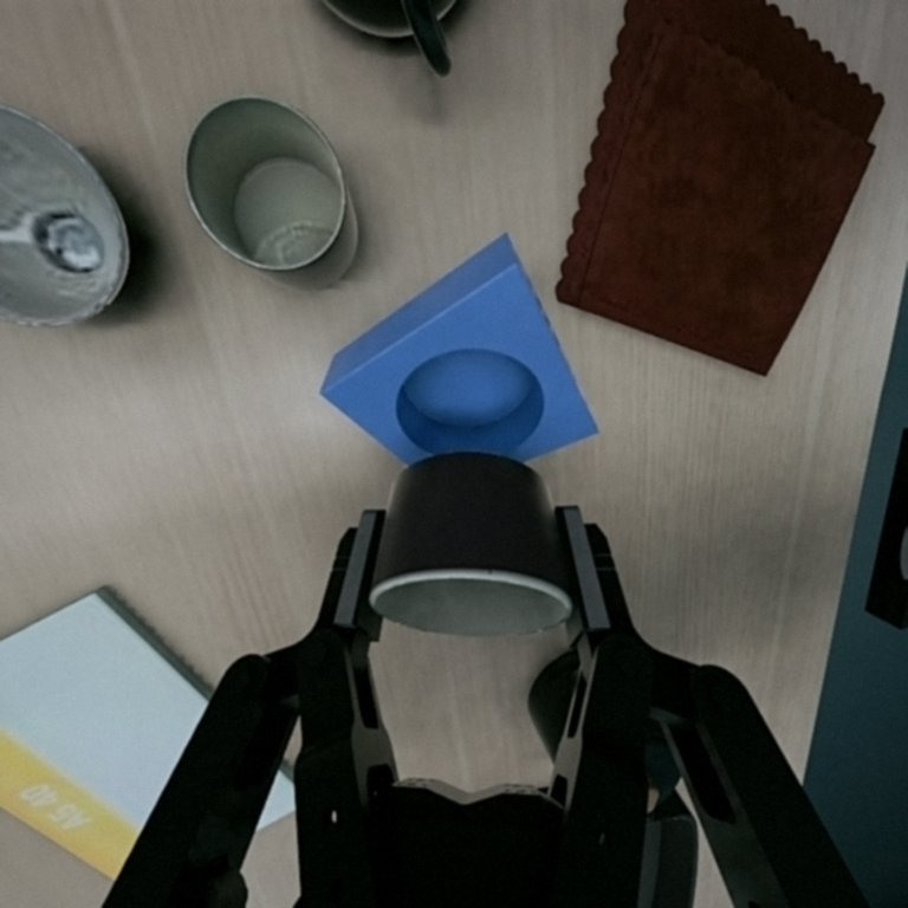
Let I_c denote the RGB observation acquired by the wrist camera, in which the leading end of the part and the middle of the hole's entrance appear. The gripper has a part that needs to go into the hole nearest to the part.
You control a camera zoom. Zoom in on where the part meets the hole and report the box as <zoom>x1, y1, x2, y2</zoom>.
<zoom>200, 280, 650, 730</zoom>
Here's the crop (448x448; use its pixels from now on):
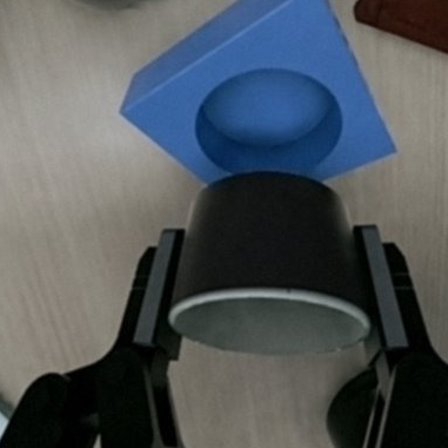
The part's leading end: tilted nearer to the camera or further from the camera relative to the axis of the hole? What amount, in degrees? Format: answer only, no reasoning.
0°
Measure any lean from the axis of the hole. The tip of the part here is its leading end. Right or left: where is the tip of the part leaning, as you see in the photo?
right
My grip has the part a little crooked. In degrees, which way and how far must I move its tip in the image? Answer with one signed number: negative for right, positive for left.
3°
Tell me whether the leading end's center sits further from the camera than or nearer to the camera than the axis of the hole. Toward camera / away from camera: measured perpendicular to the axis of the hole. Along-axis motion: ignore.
further
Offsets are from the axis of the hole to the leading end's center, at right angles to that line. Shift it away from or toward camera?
Toward
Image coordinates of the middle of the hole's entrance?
(268, 133)
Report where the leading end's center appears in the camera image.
(268, 216)
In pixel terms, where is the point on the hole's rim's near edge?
(265, 68)
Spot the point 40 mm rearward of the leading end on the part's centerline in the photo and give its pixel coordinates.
(266, 330)
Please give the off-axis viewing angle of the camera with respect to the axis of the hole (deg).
42°
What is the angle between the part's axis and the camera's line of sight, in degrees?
57°
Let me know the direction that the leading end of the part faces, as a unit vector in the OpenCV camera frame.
[0.05, -0.76, 0.65]
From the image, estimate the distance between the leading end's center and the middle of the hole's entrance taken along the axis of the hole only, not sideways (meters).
0.0354 m
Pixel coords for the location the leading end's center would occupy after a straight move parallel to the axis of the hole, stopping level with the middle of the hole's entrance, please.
(265, 148)
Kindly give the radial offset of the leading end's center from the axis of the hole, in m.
0.0092 m
